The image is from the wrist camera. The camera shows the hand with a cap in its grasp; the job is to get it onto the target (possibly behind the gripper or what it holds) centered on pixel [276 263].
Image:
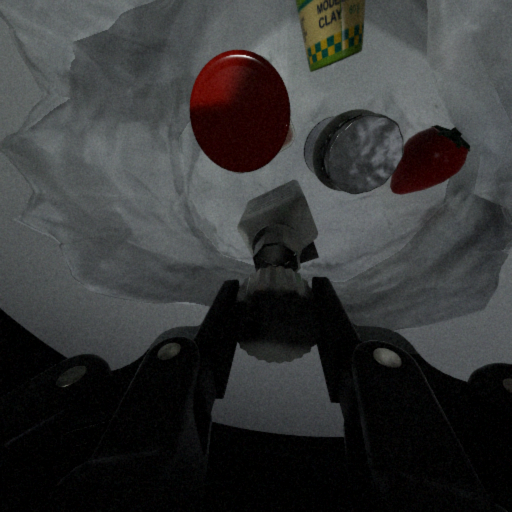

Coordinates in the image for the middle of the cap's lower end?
[275, 300]
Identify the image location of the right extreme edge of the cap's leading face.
[313, 301]
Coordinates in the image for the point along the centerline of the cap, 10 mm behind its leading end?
[275, 313]
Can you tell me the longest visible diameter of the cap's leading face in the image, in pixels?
76
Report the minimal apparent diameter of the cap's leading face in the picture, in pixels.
67
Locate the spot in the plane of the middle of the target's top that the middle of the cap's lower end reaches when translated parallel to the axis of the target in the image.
[275, 263]
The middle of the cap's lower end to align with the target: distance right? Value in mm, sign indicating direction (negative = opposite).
1
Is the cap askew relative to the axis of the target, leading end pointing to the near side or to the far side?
Far side
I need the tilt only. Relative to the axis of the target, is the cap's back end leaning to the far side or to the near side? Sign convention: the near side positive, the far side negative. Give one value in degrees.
12
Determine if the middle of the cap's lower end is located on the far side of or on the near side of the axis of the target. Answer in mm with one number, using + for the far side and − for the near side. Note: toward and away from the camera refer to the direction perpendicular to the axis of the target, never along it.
0
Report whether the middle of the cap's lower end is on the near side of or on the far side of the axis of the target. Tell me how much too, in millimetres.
0 mm
